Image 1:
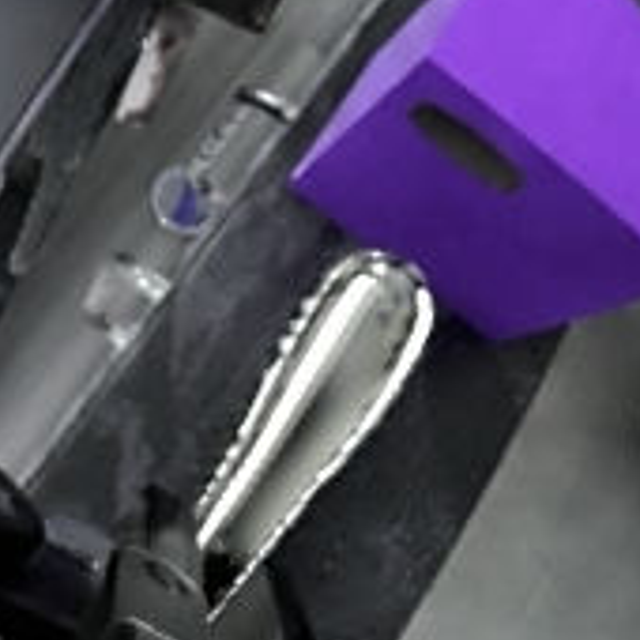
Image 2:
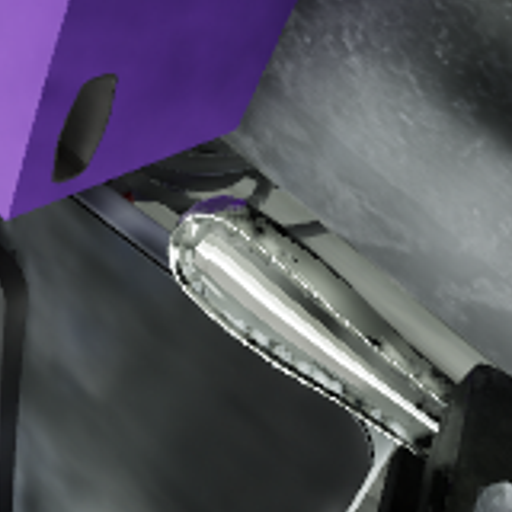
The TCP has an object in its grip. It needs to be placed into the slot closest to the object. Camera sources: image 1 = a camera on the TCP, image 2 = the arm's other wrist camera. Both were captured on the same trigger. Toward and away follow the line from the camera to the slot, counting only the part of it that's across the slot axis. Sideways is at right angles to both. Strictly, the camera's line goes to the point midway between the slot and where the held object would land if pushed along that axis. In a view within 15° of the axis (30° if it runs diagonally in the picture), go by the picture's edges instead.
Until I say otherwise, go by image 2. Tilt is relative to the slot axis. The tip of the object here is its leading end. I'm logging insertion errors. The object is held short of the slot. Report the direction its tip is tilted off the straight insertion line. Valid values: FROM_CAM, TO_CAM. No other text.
TO_CAM

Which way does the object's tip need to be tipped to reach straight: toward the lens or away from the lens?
Away from the lens, by 3°.

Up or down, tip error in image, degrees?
Down 3°

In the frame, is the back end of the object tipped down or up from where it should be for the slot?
up
